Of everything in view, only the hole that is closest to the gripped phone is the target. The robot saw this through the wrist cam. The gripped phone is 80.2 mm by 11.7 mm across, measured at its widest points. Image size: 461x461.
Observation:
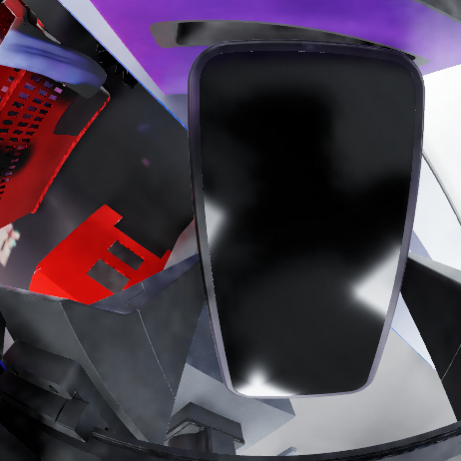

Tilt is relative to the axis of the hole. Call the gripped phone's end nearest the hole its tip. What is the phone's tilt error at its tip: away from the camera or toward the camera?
The tip is off by 7° toward the camera.
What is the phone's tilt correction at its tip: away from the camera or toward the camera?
The tip needs 7° away from the camera.
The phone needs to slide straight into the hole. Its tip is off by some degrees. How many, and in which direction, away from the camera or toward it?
7 degrees, toward the camera.
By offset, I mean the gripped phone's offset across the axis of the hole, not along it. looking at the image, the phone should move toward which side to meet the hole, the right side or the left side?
the left side
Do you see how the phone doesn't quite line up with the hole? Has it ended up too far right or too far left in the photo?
It's ended up too far right.
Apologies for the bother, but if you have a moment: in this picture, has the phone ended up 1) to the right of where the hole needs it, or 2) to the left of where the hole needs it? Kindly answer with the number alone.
1
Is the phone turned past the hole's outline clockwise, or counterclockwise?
counterclockwise
